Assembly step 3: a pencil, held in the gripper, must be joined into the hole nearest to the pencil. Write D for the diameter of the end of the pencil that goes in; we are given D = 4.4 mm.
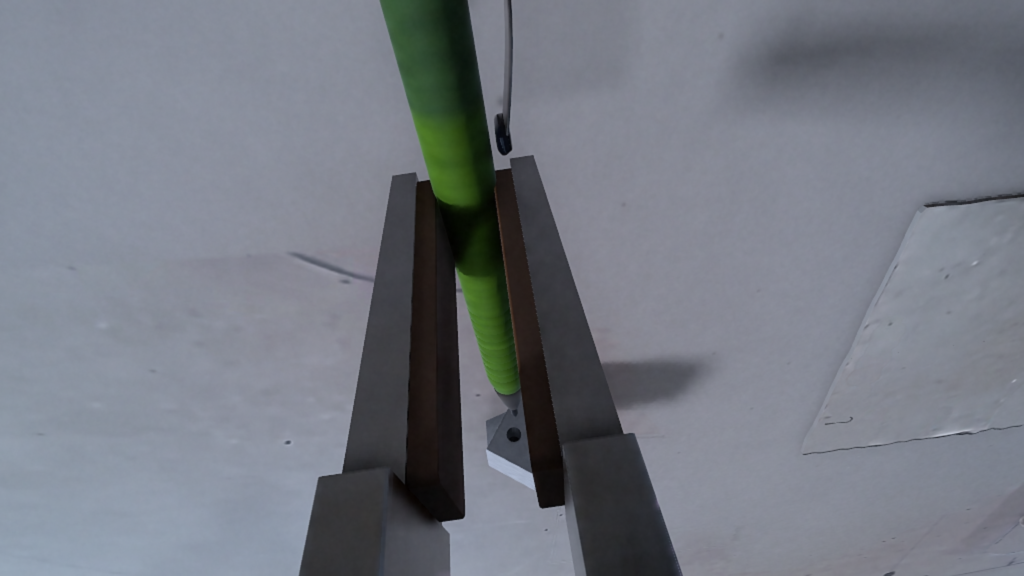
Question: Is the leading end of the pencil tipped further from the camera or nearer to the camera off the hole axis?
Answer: nearer

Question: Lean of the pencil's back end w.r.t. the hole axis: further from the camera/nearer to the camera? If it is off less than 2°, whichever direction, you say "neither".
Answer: further

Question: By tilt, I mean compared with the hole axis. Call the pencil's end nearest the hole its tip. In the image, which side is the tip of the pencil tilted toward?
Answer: Right

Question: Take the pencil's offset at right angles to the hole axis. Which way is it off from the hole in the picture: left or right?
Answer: Right

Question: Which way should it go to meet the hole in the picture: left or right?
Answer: Left

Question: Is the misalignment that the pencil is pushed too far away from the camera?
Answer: No
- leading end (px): x=515, y=416
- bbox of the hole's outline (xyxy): [506, 427, 521, 442]
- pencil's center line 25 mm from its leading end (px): x=507, y=376
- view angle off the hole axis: 17°
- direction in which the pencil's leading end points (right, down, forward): [0.09, 0.62, 0.78]
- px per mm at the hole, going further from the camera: 2.9
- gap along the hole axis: 25 mm
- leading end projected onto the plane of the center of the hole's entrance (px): x=515, y=441
